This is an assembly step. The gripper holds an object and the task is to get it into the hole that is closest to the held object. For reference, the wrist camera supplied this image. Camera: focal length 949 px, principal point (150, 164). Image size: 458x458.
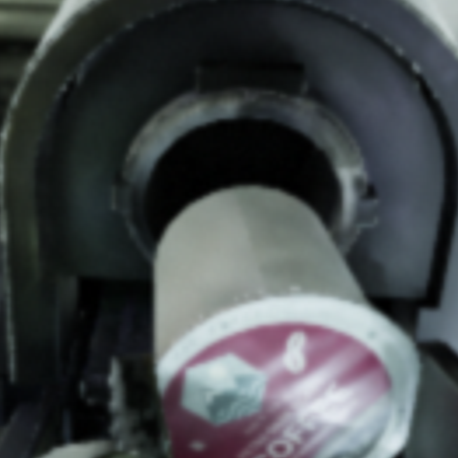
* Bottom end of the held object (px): (241, 259)
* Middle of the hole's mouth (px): (242, 206)
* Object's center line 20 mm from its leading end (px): (258, 319)
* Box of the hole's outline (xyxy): [146, 117, 341, 287]
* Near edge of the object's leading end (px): (242, 184)
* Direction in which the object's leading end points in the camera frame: [-0.08, -0.50, 0.86]
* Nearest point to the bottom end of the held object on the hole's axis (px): (242, 259)
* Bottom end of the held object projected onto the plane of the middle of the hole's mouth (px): (242, 206)
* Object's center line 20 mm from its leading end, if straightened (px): (241, 315)
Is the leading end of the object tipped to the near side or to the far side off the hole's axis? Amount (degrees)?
3° to the near side
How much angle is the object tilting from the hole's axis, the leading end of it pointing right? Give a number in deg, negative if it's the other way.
-9
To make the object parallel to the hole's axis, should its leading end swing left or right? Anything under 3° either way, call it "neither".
Right
